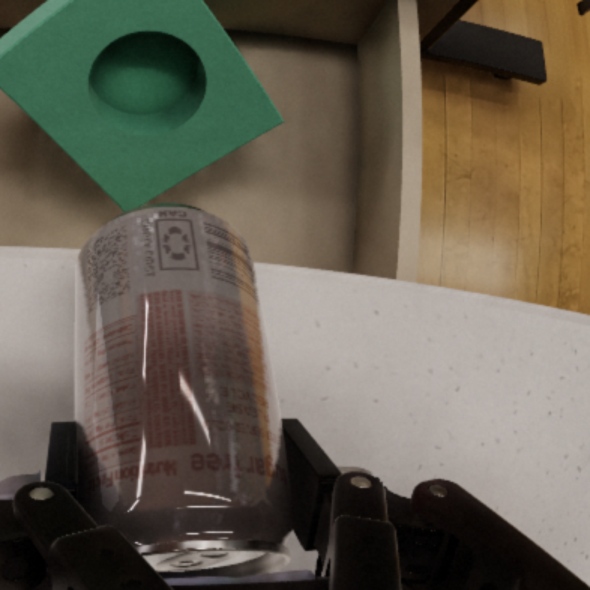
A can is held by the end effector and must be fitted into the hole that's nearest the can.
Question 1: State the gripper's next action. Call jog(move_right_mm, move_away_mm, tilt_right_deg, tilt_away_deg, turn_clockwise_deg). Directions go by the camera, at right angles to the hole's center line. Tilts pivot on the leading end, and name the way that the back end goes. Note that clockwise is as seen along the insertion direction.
jog(9.4, -2.9, 4, -10, 0)
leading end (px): (161, 250)
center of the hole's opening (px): (147, 85)
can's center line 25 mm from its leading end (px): (168, 311)
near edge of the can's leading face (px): (149, 202)
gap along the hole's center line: 129.2 mm
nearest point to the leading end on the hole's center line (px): (188, 238)
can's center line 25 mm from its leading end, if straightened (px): (171, 301)
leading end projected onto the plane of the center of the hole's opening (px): (130, 93)
